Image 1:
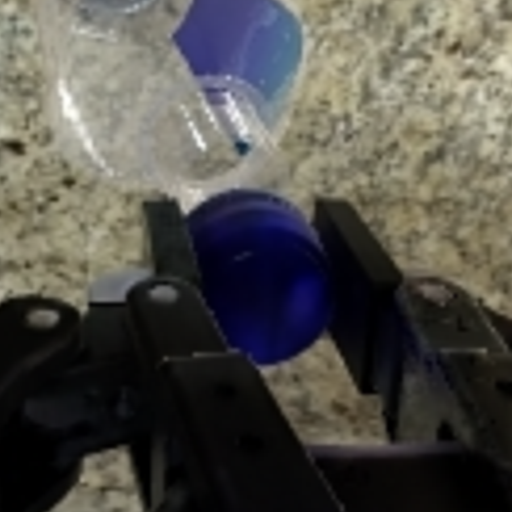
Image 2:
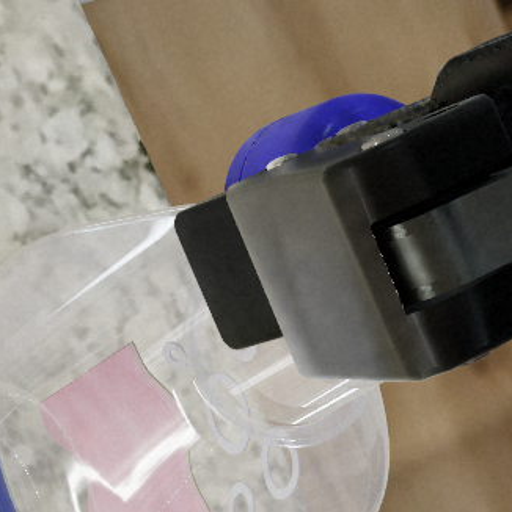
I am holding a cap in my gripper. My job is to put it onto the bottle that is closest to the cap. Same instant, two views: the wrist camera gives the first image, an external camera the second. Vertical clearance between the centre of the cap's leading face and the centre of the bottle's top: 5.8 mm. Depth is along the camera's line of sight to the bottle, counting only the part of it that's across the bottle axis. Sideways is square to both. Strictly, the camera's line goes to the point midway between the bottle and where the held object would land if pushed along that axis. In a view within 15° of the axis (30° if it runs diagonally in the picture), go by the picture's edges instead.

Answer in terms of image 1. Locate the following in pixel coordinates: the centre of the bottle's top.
[230, 187]
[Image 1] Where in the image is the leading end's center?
[242, 254]
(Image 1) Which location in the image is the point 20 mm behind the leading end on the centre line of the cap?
[262, 308]
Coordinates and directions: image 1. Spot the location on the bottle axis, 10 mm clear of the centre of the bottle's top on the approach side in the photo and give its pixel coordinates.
[244, 214]
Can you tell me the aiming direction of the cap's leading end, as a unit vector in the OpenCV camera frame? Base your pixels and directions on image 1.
[-0.04, -0.31, 0.95]
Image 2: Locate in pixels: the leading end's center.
[309, 221]
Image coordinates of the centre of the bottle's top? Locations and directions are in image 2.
[343, 305]
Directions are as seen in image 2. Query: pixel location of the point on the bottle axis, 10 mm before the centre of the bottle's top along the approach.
[375, 285]
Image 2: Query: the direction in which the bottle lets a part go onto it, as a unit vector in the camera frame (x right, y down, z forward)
[-0.45, 0.30, 0.84]
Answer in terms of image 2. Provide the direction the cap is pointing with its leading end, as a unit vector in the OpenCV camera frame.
[-0.58, 0.22, 0.78]
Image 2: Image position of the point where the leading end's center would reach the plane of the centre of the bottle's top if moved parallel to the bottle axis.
[292, 233]
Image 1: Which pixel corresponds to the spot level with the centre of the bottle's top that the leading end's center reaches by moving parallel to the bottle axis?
[234, 237]
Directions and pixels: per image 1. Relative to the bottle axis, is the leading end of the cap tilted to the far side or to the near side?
Far side
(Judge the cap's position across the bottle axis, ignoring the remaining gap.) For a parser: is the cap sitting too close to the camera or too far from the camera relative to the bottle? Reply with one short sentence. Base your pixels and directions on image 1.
It is too far from the camera.
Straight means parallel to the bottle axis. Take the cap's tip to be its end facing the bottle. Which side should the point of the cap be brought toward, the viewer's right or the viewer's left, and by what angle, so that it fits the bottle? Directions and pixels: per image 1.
The viewer's left, 2°
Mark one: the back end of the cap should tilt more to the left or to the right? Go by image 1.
right
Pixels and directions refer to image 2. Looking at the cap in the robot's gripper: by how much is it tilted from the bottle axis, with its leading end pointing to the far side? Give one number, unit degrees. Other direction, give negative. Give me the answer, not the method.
-5
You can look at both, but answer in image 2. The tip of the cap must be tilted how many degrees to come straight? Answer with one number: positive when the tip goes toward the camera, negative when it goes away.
-5°
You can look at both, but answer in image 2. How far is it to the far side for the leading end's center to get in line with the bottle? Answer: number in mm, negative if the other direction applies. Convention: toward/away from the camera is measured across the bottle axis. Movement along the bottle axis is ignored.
0.5
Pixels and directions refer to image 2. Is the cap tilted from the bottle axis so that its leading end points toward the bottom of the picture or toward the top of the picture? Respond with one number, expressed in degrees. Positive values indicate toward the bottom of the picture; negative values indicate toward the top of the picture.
-8
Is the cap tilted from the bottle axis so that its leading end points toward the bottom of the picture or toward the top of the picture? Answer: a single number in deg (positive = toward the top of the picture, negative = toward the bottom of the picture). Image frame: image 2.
8
